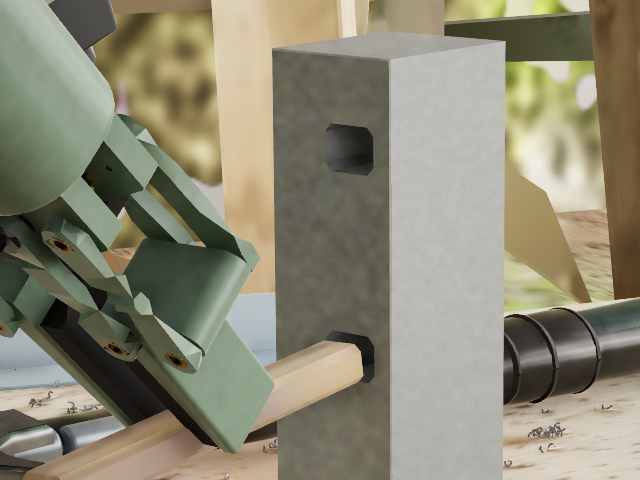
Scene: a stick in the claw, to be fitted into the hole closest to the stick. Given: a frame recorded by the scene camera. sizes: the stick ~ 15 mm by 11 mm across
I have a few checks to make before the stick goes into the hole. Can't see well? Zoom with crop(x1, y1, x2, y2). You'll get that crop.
crop(220, 260, 420, 460)
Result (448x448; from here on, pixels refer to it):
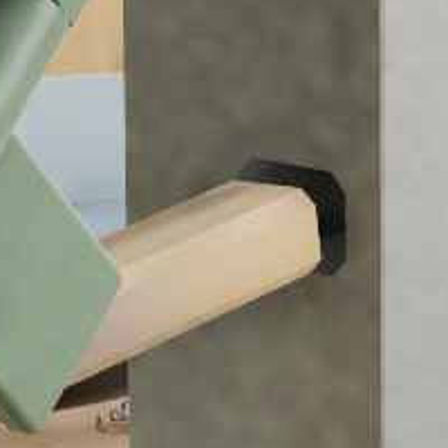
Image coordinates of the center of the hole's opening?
(292, 216)
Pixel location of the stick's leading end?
(271, 226)
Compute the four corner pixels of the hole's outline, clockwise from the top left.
(238, 154), (345, 175), (346, 279), (239, 257)
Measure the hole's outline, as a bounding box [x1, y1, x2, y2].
[238, 154, 346, 279]
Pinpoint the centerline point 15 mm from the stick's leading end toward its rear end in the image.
(195, 260)
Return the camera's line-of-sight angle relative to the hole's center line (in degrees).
42.0
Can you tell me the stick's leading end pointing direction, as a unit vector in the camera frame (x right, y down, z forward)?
[0.63, -0.25, 0.74]
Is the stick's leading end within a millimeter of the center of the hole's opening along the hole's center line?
no
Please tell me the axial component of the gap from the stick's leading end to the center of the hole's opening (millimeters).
6.4
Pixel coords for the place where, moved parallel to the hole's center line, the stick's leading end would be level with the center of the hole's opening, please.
(304, 216)
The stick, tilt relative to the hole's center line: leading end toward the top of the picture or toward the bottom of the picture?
up
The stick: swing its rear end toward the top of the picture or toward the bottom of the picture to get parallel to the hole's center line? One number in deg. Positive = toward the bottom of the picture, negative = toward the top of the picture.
-5.1
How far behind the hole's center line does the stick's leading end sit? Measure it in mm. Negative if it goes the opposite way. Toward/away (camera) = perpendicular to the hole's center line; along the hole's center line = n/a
-2.0
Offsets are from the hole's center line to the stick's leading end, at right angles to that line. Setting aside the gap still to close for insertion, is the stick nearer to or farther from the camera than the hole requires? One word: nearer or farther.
nearer
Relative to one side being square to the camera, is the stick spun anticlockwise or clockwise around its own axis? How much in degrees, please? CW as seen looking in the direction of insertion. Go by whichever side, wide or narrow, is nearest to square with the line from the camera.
24.0° clockwise
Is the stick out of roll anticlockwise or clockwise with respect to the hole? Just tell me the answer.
anticlockwise
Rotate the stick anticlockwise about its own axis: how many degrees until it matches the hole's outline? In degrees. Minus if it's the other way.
-3.3
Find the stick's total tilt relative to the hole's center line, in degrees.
5.2
